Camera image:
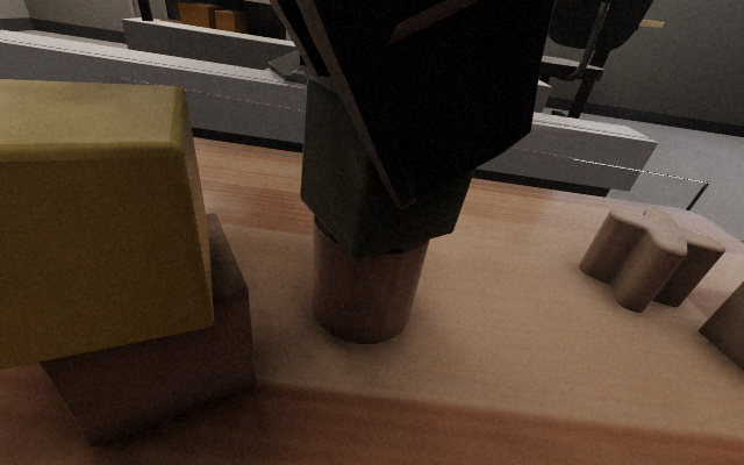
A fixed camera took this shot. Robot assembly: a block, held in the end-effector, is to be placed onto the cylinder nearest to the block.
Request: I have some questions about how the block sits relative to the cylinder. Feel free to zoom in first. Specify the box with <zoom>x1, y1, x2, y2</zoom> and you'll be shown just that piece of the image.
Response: <zoom>290, 130, 500, 340</zoom>
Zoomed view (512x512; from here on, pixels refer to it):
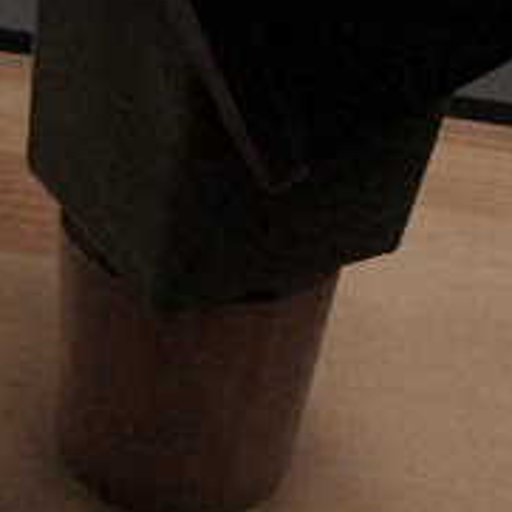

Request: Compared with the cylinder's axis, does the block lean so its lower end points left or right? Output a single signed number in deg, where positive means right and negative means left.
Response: -2

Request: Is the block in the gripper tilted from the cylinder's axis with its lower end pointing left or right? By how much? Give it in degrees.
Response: left, 2°

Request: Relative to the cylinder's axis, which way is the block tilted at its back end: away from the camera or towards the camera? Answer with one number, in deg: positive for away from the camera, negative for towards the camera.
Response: -1

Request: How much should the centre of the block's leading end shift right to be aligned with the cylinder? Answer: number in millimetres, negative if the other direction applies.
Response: -0.4

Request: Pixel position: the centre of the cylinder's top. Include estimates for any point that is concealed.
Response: (204, 217)

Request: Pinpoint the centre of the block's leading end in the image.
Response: (209, 207)

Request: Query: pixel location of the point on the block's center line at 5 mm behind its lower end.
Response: (218, 162)

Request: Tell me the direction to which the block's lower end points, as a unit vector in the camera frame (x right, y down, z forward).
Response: [-0.15, 0.82, 0.55]

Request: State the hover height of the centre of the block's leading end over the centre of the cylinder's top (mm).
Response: 1.2 mm

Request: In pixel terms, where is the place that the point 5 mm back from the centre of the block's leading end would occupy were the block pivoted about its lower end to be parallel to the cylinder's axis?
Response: (216, 162)

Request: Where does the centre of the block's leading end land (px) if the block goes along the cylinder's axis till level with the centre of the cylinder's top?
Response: (208, 217)

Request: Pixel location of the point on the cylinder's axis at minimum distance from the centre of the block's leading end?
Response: (205, 206)
